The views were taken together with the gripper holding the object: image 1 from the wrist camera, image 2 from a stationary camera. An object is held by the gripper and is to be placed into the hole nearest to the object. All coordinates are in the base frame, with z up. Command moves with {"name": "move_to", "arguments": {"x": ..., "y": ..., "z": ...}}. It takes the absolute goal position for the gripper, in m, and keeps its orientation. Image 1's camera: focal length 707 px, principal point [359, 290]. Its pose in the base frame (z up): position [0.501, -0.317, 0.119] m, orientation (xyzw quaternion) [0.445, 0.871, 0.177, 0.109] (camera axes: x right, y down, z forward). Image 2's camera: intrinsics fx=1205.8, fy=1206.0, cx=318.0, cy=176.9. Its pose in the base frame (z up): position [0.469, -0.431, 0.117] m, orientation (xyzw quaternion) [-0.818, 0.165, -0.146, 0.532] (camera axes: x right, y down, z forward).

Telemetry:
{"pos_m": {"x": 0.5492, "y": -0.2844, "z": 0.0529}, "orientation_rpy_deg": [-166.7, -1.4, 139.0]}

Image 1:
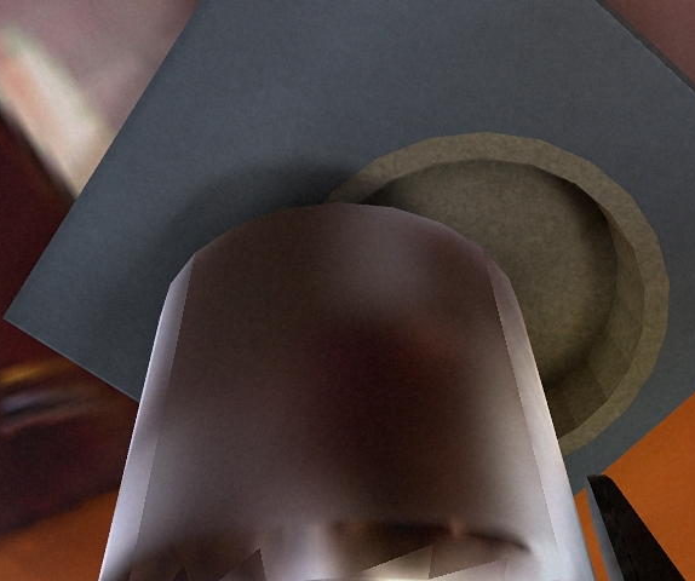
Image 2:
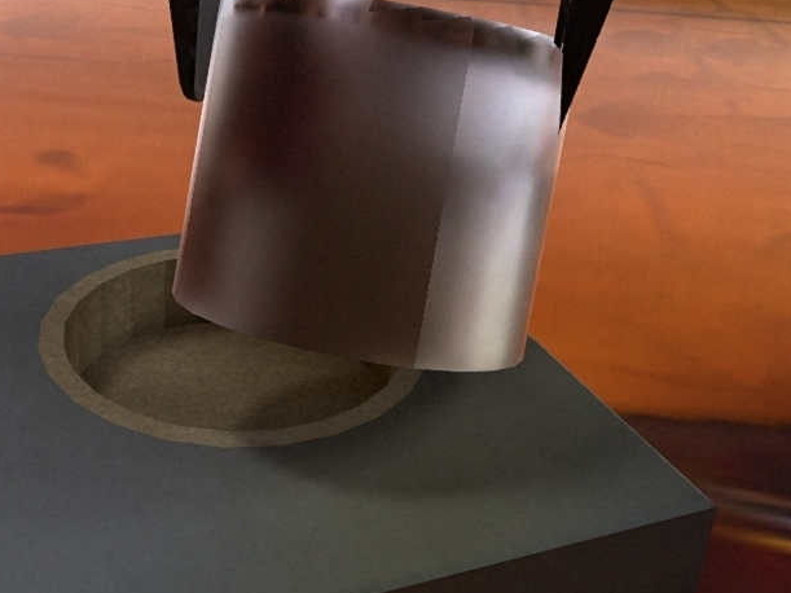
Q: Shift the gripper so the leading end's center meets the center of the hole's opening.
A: {"name": "move_to", "arguments": {"x": 0.5382, "y": -0.2674, "z": 0.0436}}
